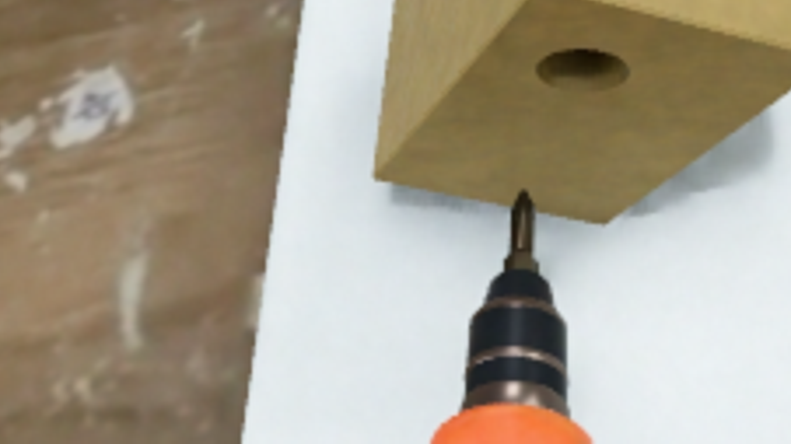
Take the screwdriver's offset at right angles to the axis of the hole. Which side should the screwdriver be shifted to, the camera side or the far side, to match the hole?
The camera side, 6.7 mm.
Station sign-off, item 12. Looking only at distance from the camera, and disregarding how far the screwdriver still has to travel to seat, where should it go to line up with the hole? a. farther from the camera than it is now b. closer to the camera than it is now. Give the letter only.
b
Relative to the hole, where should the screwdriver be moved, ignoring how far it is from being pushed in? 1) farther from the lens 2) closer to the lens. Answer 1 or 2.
2
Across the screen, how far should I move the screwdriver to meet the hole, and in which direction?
7.0 mm to the right
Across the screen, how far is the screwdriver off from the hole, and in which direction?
7.0 mm to the left
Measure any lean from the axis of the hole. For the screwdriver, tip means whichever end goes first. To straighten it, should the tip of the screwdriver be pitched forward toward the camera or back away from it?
The tip should be pitched forward toward the camera.
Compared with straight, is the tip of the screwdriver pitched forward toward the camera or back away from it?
The tip is pitched back away from the camera.
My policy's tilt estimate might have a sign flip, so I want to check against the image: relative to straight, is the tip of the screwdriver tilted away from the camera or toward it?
The tip is tilted away from the camera.
